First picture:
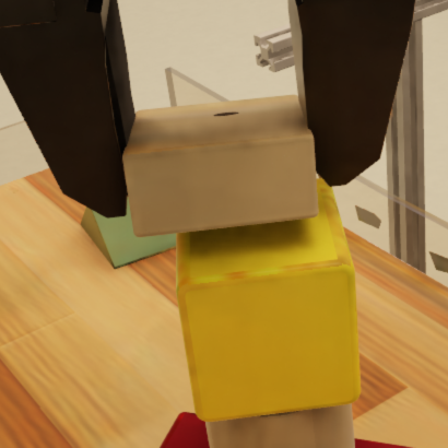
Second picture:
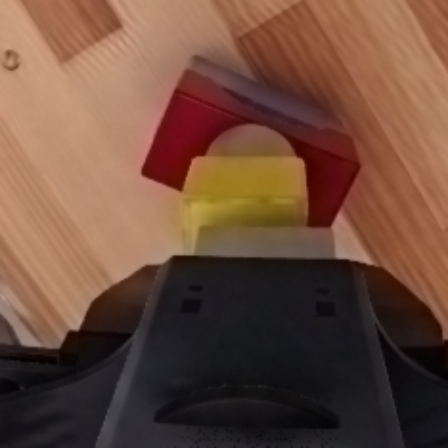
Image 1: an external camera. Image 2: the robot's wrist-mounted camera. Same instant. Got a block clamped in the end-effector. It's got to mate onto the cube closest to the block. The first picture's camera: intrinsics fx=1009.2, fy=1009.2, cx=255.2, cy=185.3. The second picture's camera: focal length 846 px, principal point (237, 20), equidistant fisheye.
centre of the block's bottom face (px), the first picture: (225, 200)
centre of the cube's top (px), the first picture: (258, 223)
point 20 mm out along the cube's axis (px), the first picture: (246, 117)
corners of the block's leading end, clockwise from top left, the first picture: (145, 184), (303, 166), (319, 218), (133, 239)
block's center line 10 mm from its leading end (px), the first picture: (219, 144)
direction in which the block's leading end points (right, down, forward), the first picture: [0.11, 0.95, 0.30]
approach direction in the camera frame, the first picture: [0.09, 0.87, 0.48]
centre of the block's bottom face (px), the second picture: (264, 278)
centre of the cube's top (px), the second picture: (243, 258)
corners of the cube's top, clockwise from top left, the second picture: (181, 197), (306, 200), (301, 314), (183, 311)
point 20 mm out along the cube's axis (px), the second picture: (239, 299)
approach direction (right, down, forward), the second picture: [0.05, -0.17, 0.98]
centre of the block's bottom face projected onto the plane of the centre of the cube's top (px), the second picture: (265, 271)
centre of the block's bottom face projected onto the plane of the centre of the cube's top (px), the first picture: (227, 216)
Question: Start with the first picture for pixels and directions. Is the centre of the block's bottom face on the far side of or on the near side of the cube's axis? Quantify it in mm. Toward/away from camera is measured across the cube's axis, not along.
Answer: 3.4 mm to the far side
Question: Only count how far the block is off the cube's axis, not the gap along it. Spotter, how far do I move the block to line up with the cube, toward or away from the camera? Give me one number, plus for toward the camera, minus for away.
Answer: +3.4 mm
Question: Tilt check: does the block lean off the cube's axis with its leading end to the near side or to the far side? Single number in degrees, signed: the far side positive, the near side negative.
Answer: -11.3
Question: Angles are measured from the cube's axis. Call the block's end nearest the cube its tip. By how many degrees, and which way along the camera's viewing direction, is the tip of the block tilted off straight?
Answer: 11.3° toward the camera
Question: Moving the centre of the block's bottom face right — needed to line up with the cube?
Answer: yes
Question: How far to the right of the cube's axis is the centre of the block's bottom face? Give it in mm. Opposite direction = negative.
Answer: -5.1
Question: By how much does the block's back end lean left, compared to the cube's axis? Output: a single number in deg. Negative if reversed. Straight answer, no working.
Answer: 0.0
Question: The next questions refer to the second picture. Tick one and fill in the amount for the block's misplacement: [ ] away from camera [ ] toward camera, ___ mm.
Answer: Away from camera, 3.1 mm
